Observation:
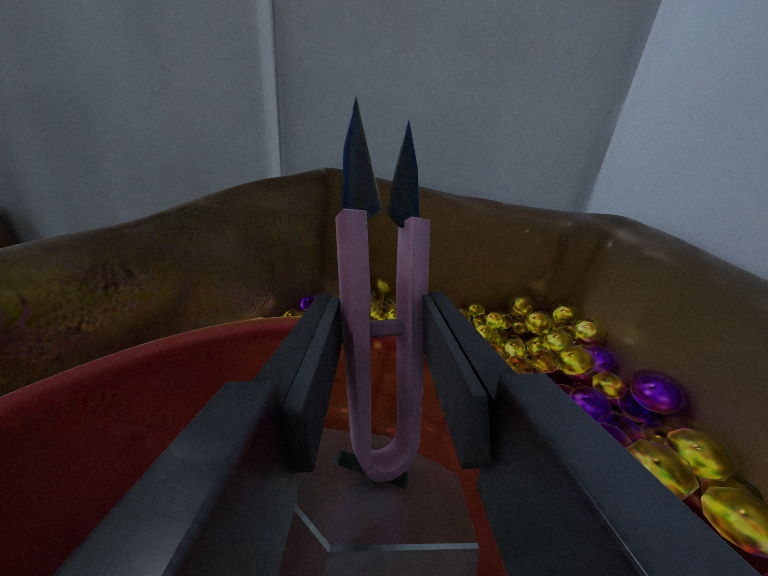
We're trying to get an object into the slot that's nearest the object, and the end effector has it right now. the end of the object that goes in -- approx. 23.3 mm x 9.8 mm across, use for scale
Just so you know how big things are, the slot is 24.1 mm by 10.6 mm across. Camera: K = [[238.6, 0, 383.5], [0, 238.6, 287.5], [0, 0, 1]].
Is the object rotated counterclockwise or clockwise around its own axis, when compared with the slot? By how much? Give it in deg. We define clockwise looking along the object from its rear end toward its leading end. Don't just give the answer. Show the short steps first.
Across its leading end, its midline runs from (370, 475) to (400, 464)
Matched to the slot, that would run from (369, 467) to (401, 472)
So it's rolled about 36° counterclockwise
So: 36 degrees counterclockwise
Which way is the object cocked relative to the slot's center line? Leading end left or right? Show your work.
Leading end at (385, 469)
50 mm back along its center line: (384, 306)
If it were straight, that would be at (416, 311)
The difference has a component of 30.8 px left
At about 3.04 px/mm, that's 30.8 / 3.04 = 10.1 mm
Its rear end leans asin(10.1 / 50) = 12° that way, so its leading end points right
So: right
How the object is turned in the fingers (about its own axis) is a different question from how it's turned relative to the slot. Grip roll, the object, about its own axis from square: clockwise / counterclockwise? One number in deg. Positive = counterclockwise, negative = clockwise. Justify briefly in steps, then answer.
Across its leading end, its midline runs from (370, 475) to (400, 464)
Square in the fingers, that would run from (369, 470) to (401, 469)
So it's rolled about 22° counterclockwise
So: 22
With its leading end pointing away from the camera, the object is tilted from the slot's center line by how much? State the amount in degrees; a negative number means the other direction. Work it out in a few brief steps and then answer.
If it were straight, the object would be seen about 68° from end-on
It's seen about 52° from end-on
Its rear end leans 68 - 52 = 16° closer to the camera, so its leading end points farther from the camera
So: 16
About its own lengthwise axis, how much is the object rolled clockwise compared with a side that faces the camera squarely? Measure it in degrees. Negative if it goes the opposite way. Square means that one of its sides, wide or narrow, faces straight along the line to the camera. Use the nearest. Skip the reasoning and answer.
-24
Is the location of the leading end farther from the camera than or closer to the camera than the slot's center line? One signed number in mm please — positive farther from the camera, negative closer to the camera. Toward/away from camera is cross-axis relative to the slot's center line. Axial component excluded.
-2.7
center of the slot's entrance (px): (370, 467)
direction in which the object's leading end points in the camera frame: [0.01, 1.00, 0.01]
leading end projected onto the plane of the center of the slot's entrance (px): (384, 476)
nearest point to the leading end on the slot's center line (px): (371, 461)
